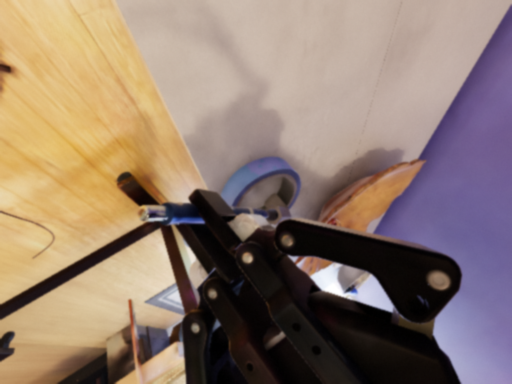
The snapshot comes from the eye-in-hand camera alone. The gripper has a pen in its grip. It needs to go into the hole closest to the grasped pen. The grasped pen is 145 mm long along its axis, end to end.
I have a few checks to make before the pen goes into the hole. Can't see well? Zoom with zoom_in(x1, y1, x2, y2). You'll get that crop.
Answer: zoom_in(210, 180, 310, 280)
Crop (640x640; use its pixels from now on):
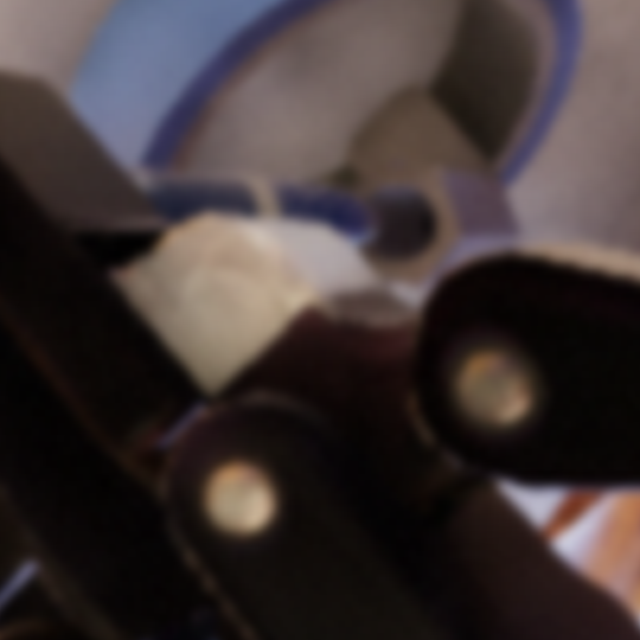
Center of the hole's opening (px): [397, 222]
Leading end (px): [372, 222]
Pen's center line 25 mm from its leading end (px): [313, 221]
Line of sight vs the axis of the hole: 18.4°
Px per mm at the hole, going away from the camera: 5.8
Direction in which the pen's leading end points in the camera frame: [0.39, 0.11, 0.91]
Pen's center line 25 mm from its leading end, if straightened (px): [314, 221]
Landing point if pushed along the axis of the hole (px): [387, 222]
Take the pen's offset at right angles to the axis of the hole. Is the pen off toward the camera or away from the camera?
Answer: away from the camera
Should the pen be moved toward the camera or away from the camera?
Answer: toward the camera
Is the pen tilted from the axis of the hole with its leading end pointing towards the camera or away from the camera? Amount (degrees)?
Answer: 0.1° towards
